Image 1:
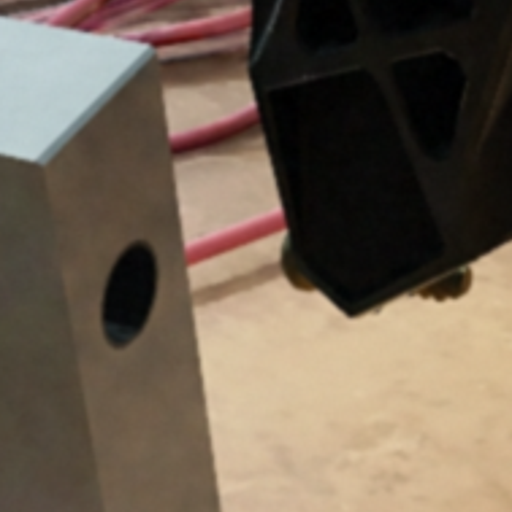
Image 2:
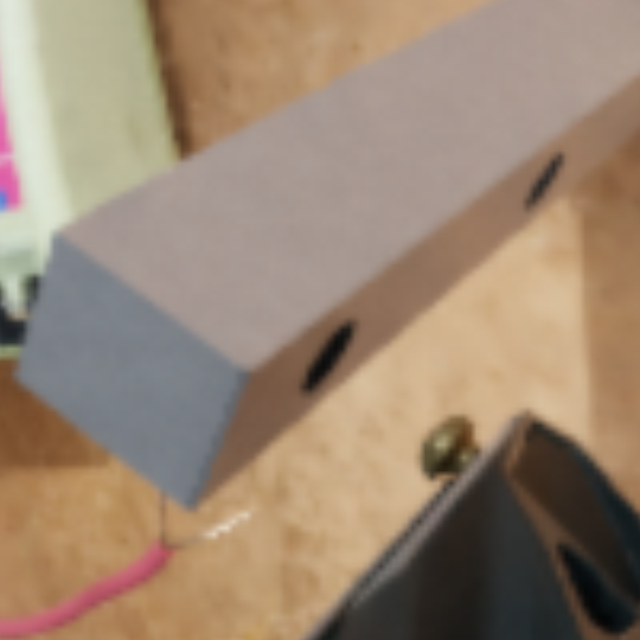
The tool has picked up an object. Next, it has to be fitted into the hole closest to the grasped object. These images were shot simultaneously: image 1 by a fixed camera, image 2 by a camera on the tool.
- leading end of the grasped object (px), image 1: x=289, y=248
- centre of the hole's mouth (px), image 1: x=130, y=294
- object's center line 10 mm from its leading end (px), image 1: x=420, y=273
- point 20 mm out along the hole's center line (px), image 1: x=381, y=357
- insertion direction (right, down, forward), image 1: [-0.83, -0.20, 0.52]
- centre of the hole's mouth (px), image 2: x=328, y=357
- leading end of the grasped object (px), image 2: x=430, y=435
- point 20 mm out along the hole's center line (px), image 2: x=525, y=493
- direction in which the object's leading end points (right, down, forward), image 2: [-0.80, -0.56, 0.20]
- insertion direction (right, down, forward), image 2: [-0.82, -0.54, 0.17]
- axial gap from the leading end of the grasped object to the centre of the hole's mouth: 11.7 mm
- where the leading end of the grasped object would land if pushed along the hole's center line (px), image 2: x=311, y=352
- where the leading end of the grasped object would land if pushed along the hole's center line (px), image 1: x=145, y=215
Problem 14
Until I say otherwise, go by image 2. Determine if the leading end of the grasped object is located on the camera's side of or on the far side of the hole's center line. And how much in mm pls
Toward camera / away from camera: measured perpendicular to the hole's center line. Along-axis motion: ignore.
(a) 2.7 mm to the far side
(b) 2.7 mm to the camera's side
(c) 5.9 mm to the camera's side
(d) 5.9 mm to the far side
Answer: c
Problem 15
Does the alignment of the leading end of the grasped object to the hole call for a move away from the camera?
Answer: yes
